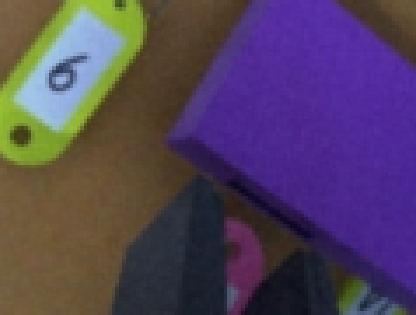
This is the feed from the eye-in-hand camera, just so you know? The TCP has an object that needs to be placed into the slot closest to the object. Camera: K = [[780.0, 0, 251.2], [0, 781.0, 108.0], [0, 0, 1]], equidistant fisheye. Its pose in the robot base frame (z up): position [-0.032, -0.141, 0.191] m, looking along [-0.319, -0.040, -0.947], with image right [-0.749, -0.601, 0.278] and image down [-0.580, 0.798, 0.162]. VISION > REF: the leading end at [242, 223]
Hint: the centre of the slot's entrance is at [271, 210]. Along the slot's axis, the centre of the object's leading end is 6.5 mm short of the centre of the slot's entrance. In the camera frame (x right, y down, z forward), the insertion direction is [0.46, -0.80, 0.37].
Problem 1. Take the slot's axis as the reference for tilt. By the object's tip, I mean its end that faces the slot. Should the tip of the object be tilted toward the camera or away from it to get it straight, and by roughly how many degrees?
Away from the camera, 4°

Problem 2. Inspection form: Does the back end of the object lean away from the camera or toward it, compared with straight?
The back end leans 4° away from the camera.

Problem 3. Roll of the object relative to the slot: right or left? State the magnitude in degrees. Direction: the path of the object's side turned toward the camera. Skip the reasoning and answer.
Right, 12°

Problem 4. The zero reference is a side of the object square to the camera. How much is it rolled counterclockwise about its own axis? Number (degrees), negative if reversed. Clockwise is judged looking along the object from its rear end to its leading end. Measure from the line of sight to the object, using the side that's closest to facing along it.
-34

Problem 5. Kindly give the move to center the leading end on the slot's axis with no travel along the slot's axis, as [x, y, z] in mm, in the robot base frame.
[-5.1, 0.5, -1.4]

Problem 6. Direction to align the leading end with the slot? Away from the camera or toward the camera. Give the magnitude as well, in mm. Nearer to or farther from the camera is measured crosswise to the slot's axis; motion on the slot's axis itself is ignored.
Unclear from this view: probably between 5.0 mm toward and 7.0 mm away. I'd look again from closer, or from another side.

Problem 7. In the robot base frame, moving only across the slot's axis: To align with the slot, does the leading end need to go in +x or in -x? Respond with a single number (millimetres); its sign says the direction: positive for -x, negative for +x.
5.1

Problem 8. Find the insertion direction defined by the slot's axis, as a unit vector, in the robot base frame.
[0.00, -0.94, -0.35]
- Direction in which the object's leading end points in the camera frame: [0.48, -0.82, 0.31]
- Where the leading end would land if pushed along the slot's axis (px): [257, 197]
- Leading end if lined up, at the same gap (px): [257, 236]
